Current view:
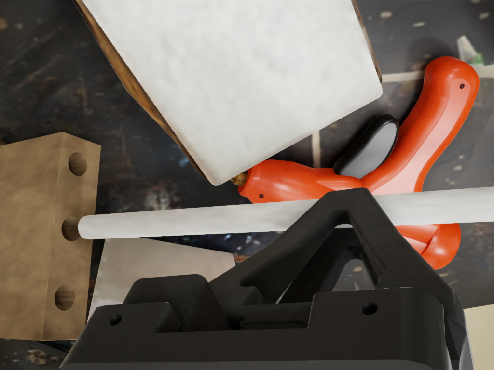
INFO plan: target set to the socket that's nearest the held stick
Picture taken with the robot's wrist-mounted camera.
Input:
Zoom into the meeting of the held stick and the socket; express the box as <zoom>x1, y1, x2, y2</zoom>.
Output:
<zoom>40, 180, 160, 300</zoom>
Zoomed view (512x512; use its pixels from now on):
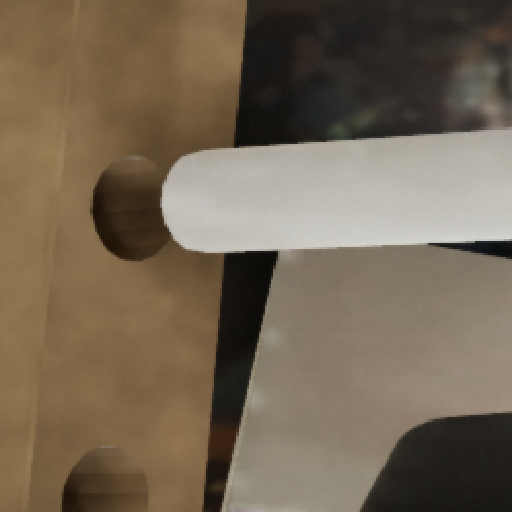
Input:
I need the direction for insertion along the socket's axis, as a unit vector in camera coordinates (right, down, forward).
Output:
[-0.85, 0.10, 0.51]
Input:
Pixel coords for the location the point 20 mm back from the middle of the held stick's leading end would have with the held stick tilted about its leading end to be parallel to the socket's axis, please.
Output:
[341, 188]
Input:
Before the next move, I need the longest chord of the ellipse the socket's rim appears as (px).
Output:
107
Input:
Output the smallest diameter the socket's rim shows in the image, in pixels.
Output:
84
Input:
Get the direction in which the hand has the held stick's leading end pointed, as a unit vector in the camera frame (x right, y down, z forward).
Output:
[-0.89, 0.08, 0.45]
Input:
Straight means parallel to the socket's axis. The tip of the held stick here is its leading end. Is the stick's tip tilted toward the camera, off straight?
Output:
Yes.
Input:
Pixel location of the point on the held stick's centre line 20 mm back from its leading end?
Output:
[351, 193]
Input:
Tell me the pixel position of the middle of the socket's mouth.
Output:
[134, 208]
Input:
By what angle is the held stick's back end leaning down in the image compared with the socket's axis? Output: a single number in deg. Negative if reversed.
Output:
1.4
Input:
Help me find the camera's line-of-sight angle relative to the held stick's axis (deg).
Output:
46.5
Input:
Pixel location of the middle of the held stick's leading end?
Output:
[197, 201]
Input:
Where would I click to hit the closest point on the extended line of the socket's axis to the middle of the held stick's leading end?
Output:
[198, 202]
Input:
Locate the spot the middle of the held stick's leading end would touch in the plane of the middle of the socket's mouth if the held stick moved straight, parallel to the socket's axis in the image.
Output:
[132, 207]
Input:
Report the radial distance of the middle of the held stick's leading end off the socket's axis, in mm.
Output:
0
